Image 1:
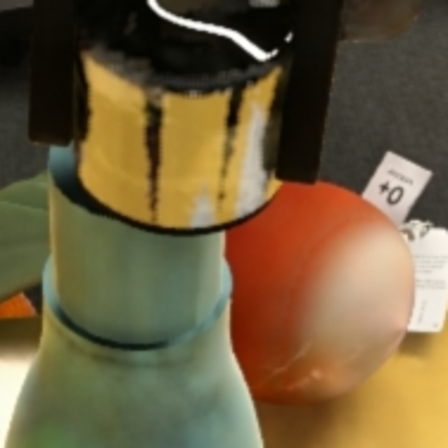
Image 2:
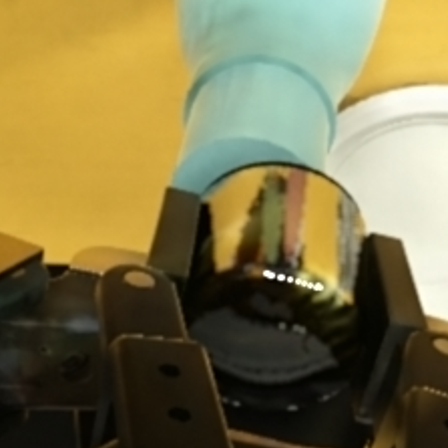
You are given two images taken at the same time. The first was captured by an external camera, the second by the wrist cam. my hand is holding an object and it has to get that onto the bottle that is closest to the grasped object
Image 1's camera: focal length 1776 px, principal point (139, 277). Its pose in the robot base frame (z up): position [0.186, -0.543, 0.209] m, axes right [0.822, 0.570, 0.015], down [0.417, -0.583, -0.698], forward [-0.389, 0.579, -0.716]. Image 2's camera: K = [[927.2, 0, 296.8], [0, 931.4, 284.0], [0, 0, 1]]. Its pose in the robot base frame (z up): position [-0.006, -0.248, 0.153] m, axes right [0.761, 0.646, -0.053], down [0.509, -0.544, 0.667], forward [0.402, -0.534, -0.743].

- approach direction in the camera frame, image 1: [-0.01, 0.70, 0.72]
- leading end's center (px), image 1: (179, 164)
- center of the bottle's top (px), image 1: (138, 159)
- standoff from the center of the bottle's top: 3 mm
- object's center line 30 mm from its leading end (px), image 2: (267, 333)
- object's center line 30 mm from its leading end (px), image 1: (185, 26)
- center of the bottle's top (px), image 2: (246, 203)
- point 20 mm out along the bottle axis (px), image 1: (139, 70)
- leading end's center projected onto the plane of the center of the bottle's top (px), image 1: (179, 176)
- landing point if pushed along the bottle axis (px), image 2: (278, 223)
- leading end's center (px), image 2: (278, 232)
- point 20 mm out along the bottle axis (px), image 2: (236, 266)
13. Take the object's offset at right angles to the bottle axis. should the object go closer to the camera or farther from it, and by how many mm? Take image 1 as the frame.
farther from the camera, 4 mm
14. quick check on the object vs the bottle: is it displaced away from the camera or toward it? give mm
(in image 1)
toward the camera, 4 mm
